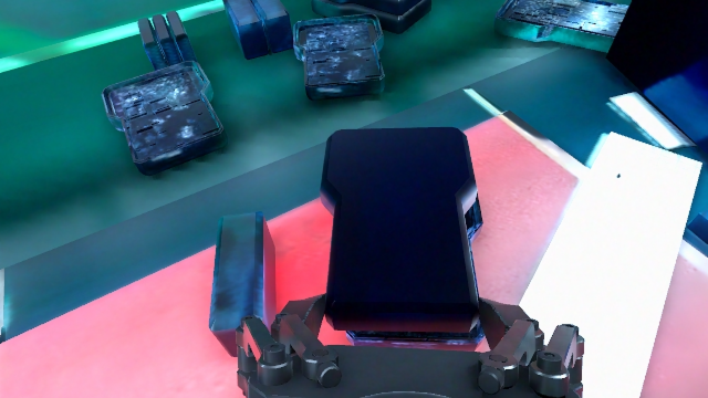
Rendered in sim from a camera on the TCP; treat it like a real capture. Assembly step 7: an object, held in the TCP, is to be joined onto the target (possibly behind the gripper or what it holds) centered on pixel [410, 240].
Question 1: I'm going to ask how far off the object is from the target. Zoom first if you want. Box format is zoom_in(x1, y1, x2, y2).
zoom_in(240, 48, 590, 398)
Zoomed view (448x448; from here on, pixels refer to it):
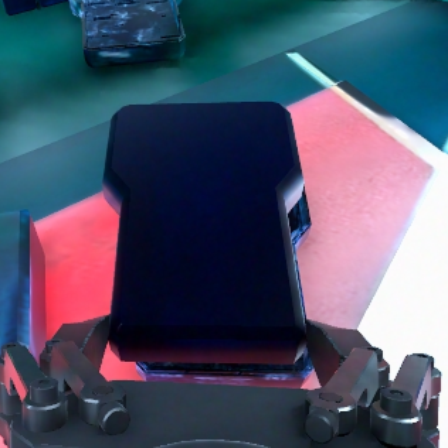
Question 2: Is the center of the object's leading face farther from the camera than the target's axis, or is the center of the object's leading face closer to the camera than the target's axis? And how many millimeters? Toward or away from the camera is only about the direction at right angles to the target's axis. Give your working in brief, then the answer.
Leading end at [201, 225], target at [218, 246]
Gap along the axis ≈ 28.5 mm
Pushed straight on, it lands at [200, 257]
Its miss has a component of 12.3 px closer to the camera
Scale that way ≈ 1.51 px/mm
Offset = 12.3 / 1.51 = 8.1 mm
Answer: 8.1 mm closer
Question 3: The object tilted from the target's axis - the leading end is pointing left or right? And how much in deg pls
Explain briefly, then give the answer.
Leading end at [201, 225]
20 mm back along its center line: [202, 200]
If it were straight, that would be at [202, 200]
The difference has a component of 0.4 px left
At about 2.12 px/mm, that's 0.4 / 2.12 = 0.2 mm
Its top leans asin(0.2 / 20) = 1° that way, so its leading end points right
Answer: 1 degree right
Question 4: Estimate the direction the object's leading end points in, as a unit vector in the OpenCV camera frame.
[0.07, 0.65, 0.76]
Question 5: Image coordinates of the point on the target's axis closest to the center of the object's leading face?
[221, 214]
